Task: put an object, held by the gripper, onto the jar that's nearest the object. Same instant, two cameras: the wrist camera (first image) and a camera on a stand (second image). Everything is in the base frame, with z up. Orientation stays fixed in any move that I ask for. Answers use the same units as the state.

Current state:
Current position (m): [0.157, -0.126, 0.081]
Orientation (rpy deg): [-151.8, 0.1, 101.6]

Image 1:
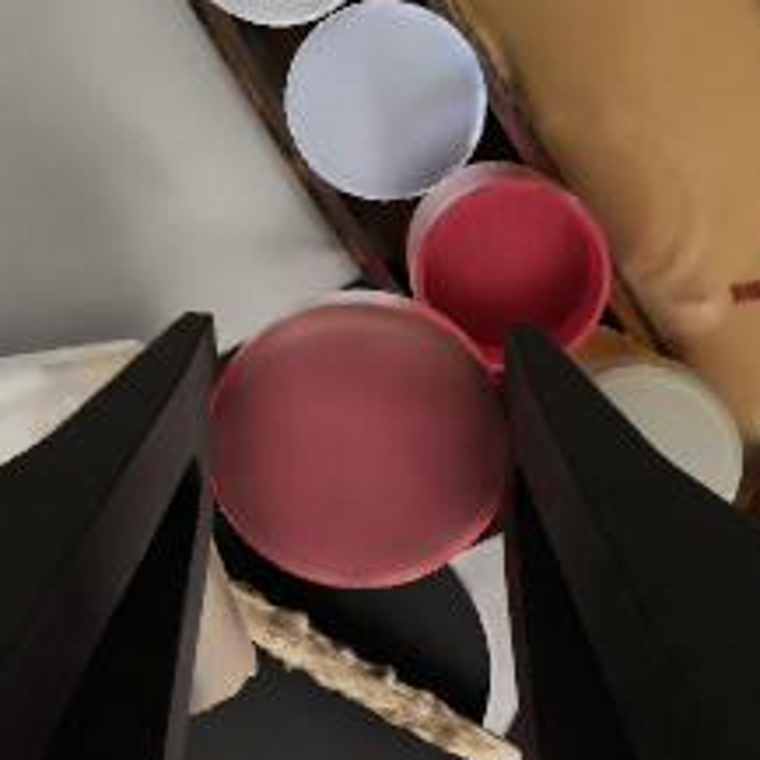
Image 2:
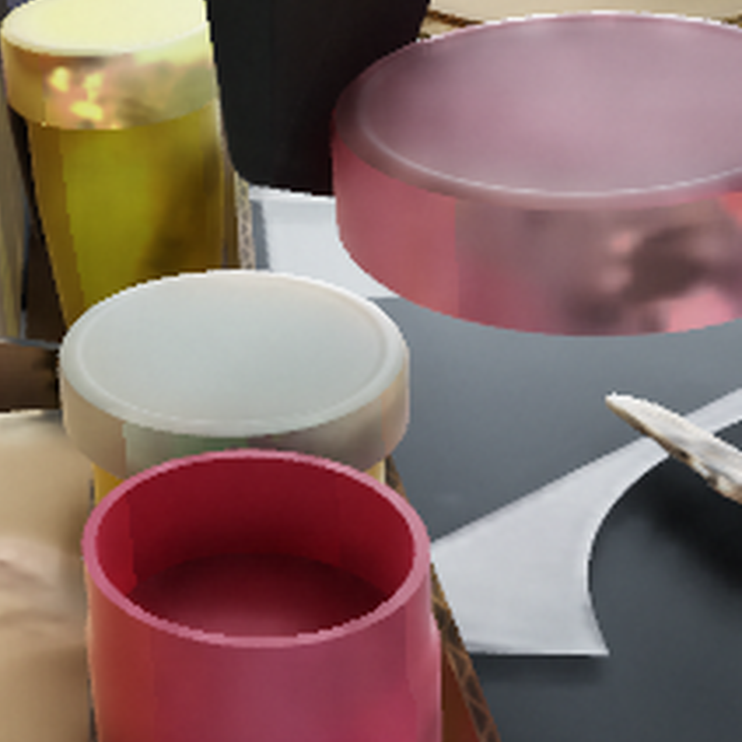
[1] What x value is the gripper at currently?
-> 0.157

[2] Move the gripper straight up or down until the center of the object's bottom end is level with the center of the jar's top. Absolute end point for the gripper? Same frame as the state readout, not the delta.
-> [0.157, -0.126, 0.056]

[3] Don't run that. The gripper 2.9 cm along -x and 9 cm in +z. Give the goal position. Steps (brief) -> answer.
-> Now at [0.157, -0.126, 0.081]
Move by [-0.029, 0.000, 0.090]
x: 0.157 - 0.029 = 0.128
y: -0.126 + 0.000 = -0.126
z: 0.081 + 0.090 = 0.171
Answer: [0.128, -0.126, 0.171]
